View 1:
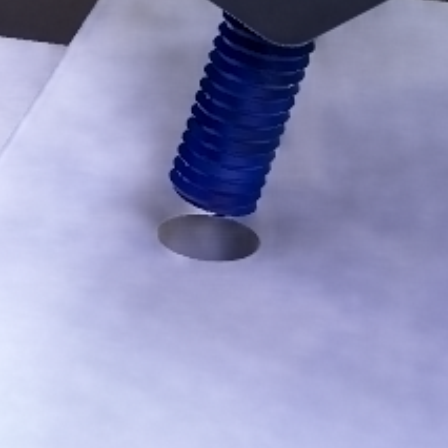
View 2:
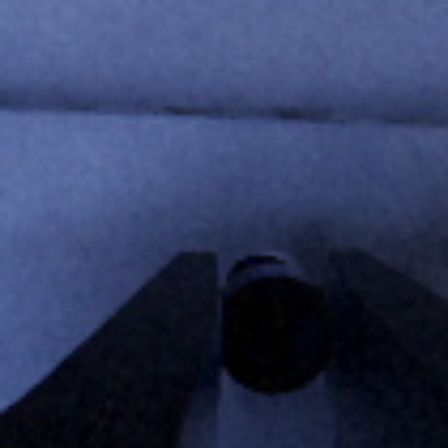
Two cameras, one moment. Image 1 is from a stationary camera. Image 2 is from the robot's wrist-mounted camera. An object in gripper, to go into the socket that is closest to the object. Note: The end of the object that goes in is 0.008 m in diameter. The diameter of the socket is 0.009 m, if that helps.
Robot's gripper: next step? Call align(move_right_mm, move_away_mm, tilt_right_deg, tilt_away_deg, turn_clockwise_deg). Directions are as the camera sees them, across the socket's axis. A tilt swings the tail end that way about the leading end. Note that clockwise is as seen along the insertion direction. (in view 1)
align(0.1, 2.9, -11, 0, 0)

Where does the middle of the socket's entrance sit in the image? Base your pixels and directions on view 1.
(208, 236)

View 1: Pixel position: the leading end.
(211, 193)

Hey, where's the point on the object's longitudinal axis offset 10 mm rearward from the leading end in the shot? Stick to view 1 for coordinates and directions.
(247, 92)

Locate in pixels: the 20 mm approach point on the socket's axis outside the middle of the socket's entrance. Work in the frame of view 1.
(234, 28)

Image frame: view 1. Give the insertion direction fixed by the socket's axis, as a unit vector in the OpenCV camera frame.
[-0.01, 0.88, 0.47]

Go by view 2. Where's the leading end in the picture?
(255, 285)

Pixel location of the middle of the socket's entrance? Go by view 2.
(273, 285)

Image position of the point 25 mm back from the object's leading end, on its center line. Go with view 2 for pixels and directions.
(272, 329)

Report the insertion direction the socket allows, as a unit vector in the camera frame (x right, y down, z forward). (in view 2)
[0.01, 0.16, 0.99]

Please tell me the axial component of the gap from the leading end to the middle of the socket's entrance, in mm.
5.7 mm

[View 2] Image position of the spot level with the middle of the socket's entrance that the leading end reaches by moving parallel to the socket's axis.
(252, 286)

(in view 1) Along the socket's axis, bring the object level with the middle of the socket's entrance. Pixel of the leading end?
(204, 250)

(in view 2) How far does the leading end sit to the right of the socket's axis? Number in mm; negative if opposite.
-2.9
